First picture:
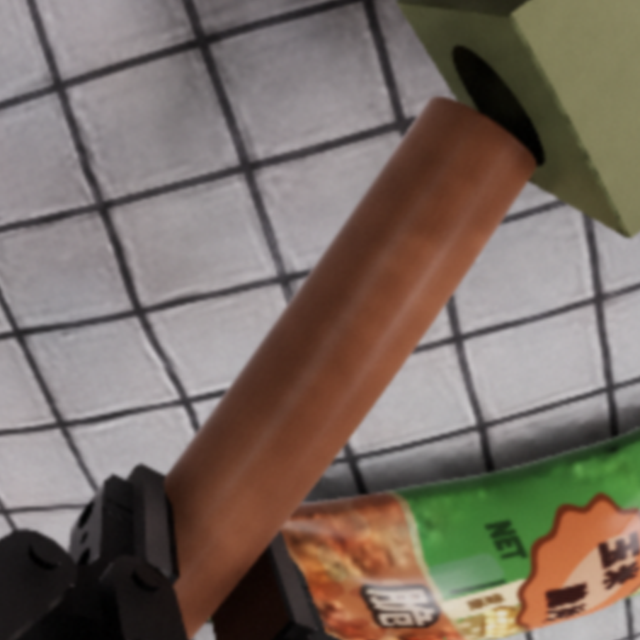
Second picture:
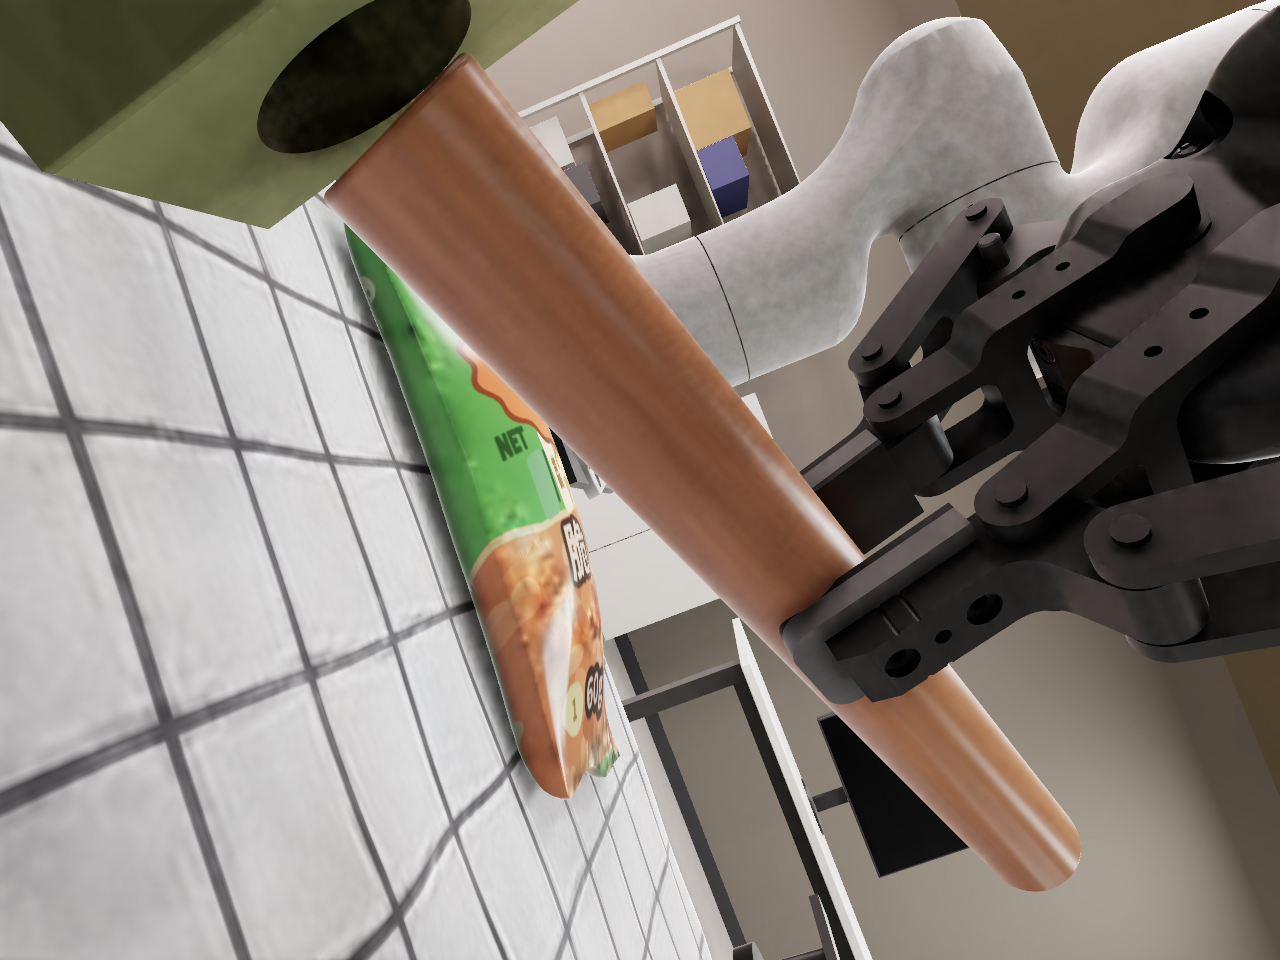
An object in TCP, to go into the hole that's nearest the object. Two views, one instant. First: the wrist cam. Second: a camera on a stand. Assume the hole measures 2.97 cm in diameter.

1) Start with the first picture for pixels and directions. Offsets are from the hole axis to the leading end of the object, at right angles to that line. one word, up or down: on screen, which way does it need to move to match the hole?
up
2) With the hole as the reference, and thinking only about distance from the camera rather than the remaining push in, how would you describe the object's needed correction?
Closer to the camera
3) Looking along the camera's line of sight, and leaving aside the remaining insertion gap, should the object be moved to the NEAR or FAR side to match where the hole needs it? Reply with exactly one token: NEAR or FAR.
NEAR
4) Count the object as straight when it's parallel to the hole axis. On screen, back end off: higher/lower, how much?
Lower, 19°
